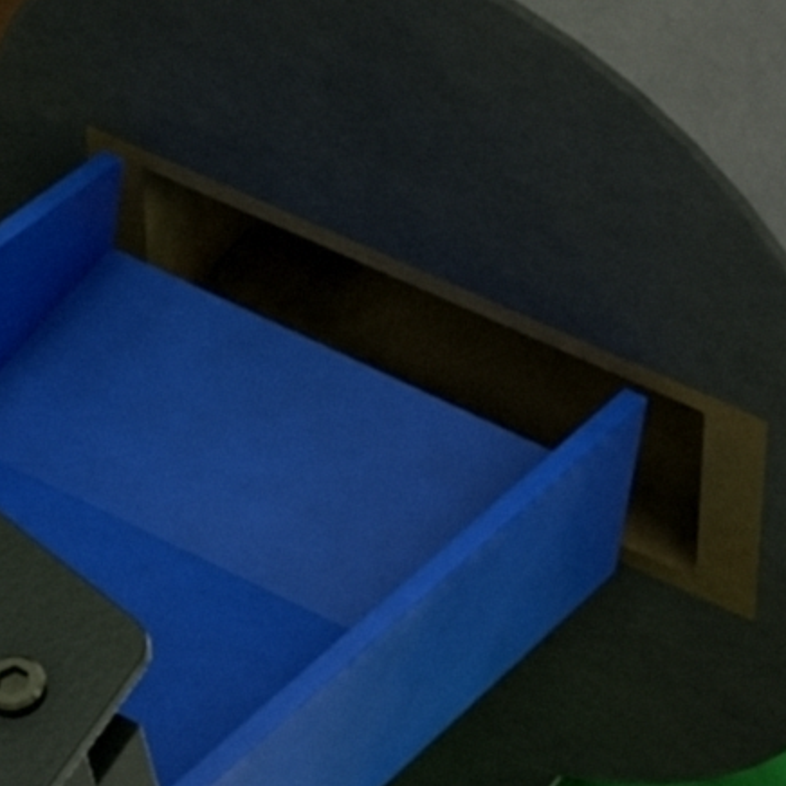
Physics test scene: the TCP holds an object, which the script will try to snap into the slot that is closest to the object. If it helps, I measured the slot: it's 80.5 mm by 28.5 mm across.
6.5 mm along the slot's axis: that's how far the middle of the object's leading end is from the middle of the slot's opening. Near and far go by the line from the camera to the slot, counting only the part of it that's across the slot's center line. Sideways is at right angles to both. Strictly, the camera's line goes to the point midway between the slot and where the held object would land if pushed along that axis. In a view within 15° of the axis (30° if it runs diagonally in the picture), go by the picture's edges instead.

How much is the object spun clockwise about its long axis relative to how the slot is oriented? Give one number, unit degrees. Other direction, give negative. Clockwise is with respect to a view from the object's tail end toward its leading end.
1.2
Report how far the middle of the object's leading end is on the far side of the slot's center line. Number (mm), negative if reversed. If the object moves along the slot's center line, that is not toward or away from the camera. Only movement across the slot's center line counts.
-2.1
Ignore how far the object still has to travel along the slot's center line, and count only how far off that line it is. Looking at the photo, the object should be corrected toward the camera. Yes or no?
No
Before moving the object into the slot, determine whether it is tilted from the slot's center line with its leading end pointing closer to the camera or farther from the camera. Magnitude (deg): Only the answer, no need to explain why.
farther, 10.9 degrees
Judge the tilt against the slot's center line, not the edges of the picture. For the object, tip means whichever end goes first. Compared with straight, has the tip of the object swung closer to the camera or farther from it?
farther
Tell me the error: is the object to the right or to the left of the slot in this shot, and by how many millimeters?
To the left, 6.5 millimeters
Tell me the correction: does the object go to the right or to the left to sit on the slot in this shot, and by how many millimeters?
To the right, 6.5 millimeters
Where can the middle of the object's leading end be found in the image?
(356, 358)
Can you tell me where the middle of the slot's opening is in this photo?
(417, 371)
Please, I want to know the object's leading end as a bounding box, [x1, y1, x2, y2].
[83, 149, 648, 572]
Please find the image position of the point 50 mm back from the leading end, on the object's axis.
(126, 544)
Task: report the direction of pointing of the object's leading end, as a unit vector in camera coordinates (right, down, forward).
[0.51, -0.43, 0.75]
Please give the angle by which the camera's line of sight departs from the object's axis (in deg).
42.7 degrees
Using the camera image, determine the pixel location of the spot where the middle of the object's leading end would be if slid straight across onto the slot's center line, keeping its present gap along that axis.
(388, 402)
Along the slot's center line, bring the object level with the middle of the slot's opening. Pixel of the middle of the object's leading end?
(385, 327)
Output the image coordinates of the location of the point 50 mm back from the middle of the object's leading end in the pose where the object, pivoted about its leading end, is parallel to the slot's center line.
(123, 612)
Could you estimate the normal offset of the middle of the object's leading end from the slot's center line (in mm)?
6.8 mm
